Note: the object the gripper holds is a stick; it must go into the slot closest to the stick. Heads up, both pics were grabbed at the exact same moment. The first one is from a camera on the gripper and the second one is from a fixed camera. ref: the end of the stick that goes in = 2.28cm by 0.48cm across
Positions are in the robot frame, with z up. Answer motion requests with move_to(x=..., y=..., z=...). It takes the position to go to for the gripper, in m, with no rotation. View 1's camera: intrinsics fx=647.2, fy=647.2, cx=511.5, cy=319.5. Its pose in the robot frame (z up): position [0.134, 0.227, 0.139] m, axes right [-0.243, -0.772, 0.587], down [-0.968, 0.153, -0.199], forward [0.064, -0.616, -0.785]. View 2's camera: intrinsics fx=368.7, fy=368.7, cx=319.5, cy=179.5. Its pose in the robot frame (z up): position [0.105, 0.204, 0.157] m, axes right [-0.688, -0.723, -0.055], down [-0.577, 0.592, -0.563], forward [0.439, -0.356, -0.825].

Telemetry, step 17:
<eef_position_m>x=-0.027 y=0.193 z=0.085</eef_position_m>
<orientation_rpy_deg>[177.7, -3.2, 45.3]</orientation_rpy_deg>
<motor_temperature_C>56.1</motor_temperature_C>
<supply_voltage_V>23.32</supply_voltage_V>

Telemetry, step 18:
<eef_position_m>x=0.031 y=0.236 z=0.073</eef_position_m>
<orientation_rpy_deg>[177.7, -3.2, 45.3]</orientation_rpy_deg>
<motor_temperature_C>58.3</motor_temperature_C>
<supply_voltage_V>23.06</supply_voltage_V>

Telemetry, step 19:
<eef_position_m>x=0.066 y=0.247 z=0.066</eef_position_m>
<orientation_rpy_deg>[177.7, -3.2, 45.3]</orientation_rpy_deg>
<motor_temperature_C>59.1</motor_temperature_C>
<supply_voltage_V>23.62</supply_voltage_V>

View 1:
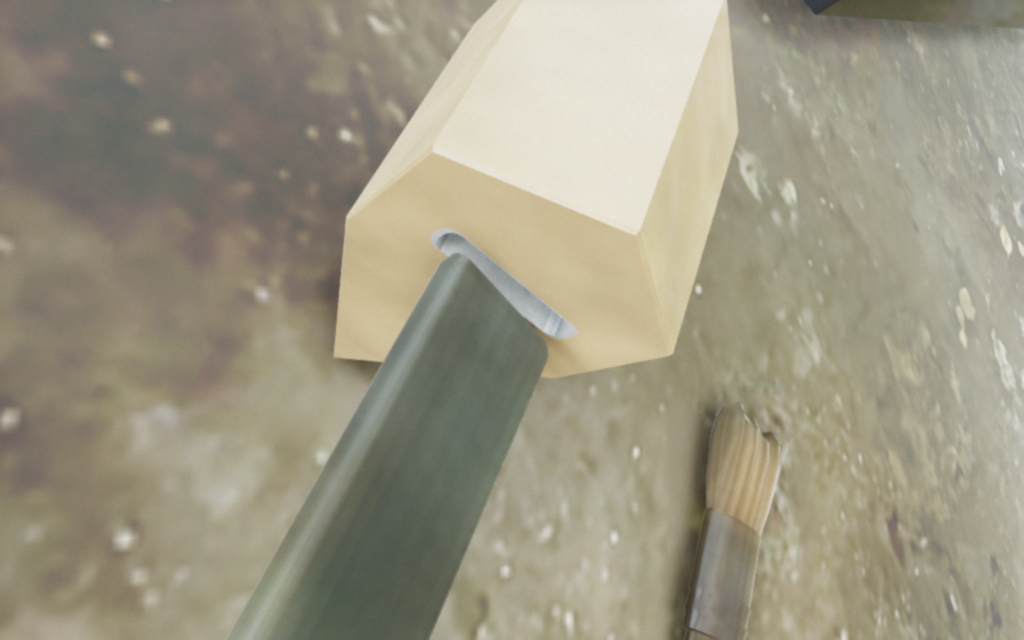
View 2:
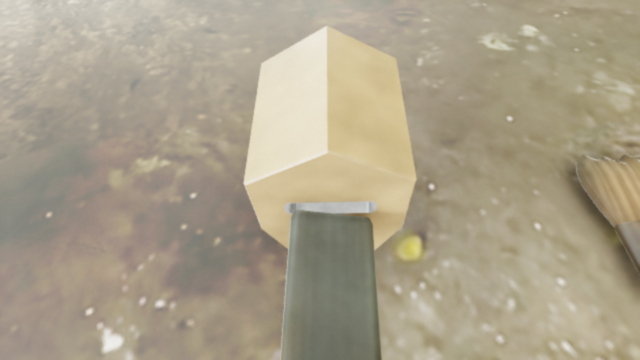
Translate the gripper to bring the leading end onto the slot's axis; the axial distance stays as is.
move_to(x=0.066, y=0.247, z=0.066)
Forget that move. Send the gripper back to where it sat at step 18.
move_to(x=0.031, y=0.236, z=0.073)
